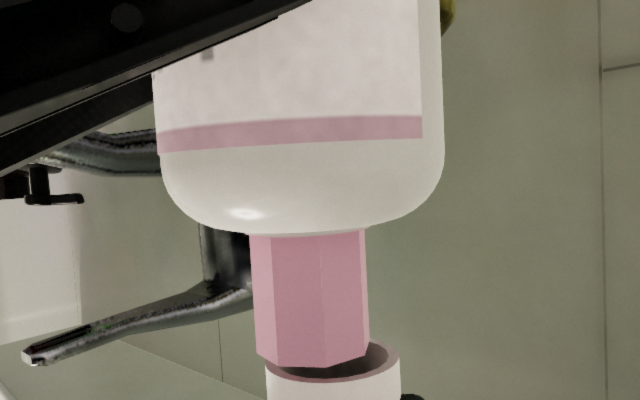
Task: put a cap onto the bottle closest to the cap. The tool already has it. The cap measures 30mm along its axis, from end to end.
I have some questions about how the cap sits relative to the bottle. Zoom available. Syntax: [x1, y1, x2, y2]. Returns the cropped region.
[220, 150, 470, 400]
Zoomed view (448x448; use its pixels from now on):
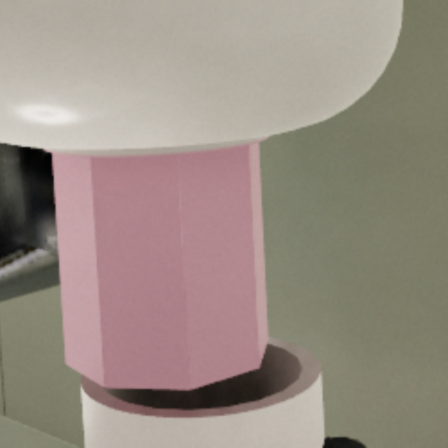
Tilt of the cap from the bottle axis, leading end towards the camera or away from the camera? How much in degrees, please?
Away, 1°
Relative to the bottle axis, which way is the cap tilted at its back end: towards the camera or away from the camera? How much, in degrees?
Towards, 1°
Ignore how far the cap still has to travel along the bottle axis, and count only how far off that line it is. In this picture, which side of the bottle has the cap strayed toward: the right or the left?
It has strayed toward the right.
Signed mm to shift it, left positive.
2.8 mm
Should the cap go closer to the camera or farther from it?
Closer
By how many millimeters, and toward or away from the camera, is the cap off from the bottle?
7.6 mm away from the camera.
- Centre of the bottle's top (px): (169,352)
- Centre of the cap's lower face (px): (200,370)
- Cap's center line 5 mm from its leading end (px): (203,419)
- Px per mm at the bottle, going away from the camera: 3.8
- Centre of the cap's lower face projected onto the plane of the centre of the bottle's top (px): (197,323)
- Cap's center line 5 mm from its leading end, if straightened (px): (203,419)
